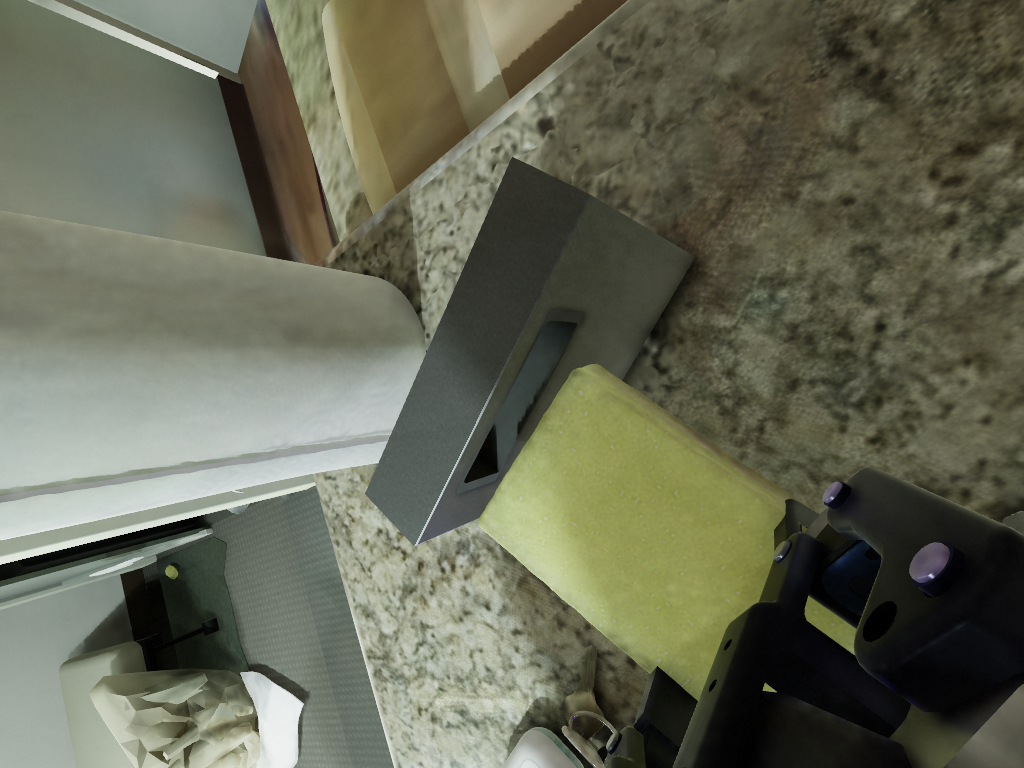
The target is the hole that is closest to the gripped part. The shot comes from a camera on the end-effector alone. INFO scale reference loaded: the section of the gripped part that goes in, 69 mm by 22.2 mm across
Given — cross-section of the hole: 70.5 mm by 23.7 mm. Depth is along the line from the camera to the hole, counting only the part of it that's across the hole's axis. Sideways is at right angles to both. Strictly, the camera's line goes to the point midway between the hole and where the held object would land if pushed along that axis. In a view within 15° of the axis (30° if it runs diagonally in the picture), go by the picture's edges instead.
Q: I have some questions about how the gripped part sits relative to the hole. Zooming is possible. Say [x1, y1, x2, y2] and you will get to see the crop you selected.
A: [430, 240, 870, 680]
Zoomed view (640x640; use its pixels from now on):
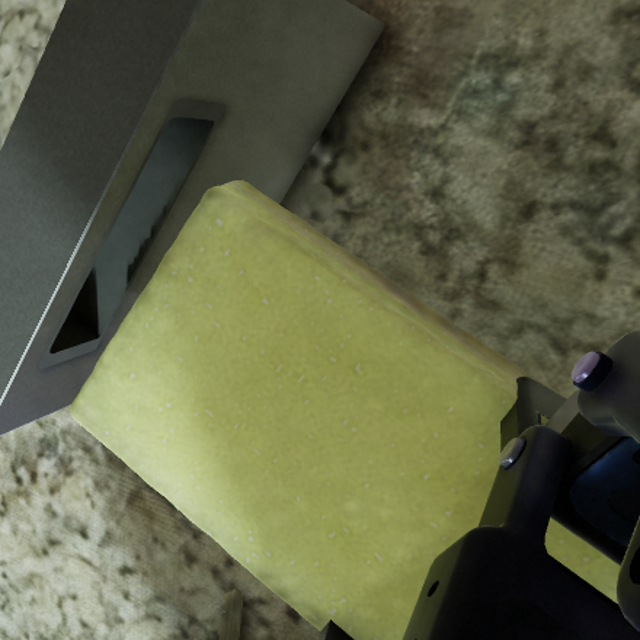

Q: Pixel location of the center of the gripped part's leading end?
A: (147, 295)

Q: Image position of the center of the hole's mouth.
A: (130, 239)

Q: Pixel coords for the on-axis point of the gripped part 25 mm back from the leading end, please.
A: (231, 360)

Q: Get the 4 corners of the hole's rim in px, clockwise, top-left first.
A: (169, 115), (215, 120), (99, 338), (46, 355)

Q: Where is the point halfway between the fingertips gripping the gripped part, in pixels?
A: (462, 513)

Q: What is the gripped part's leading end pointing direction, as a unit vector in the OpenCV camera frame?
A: [-0.77, -0.57, 0.30]

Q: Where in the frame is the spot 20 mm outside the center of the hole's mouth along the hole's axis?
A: (189, 284)

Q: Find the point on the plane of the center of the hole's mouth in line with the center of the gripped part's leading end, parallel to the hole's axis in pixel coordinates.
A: (104, 260)

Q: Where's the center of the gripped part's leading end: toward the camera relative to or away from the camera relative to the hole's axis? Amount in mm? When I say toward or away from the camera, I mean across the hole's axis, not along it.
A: 4.5 mm toward

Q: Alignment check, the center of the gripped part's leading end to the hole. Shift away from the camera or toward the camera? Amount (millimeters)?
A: 4.5 mm away

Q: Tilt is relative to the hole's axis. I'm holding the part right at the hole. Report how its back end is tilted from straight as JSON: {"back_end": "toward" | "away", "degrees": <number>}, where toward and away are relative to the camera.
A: {"back_end": "away", "degrees": 9}

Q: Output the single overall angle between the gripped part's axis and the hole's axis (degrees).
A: 9
